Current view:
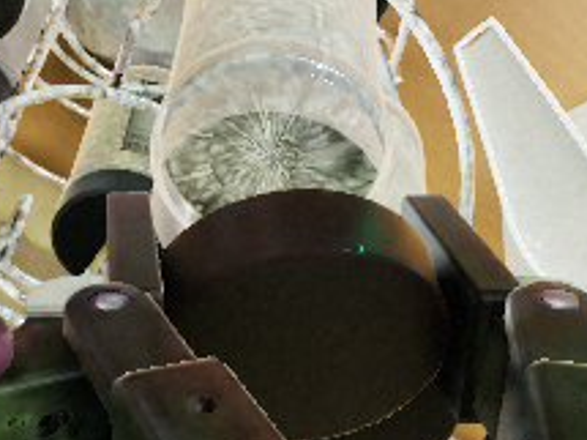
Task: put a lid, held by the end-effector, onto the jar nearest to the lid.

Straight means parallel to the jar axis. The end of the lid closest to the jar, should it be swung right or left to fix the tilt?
It should be swung right.
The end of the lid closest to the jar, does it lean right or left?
It leans left.
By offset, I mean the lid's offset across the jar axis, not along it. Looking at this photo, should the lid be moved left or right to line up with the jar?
It should be moved left.
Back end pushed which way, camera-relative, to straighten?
Toward the camera.
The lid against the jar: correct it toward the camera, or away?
toward the camera
